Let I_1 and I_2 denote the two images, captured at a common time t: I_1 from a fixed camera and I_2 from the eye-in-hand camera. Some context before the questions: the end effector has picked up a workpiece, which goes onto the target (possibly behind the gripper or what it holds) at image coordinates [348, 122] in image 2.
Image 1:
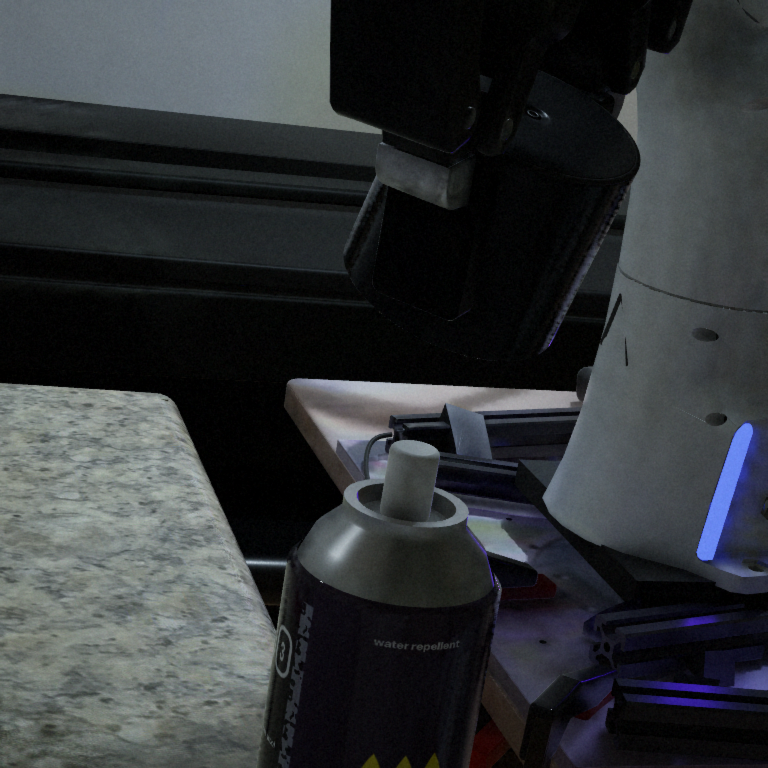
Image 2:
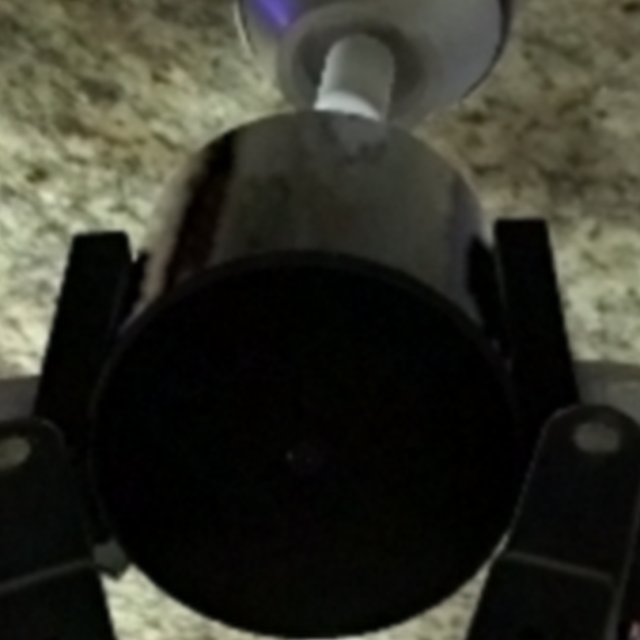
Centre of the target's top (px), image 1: (415, 447)

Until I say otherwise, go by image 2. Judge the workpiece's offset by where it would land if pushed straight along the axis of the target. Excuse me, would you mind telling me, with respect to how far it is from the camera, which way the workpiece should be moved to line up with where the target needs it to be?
Farther from the camera

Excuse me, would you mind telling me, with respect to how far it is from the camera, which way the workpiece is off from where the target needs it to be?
Too near the camera
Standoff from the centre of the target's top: 39.4 mm
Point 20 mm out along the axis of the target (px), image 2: (331, 201)

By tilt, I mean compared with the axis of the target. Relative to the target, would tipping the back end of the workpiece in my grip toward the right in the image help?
No

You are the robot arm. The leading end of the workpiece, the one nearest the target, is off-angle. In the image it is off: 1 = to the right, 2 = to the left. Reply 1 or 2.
2
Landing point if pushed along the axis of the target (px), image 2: (353, 111)
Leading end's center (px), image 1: (450, 289)

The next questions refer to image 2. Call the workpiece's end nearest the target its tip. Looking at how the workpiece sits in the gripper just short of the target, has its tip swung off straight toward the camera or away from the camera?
Its tip has swung 20° away from the camera.

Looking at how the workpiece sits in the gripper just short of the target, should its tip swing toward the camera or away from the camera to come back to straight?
Its tip should swing 20° toward the camera.
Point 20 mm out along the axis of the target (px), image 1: (429, 366)
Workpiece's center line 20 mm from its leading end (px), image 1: (484, 218)
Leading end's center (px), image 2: (318, 278)
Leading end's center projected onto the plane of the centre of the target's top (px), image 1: (422, 451)
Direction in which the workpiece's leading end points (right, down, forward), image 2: [0.04, -0.32, 0.95]

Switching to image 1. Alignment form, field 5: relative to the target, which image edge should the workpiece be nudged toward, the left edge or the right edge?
Left edge

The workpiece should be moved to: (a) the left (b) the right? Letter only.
a
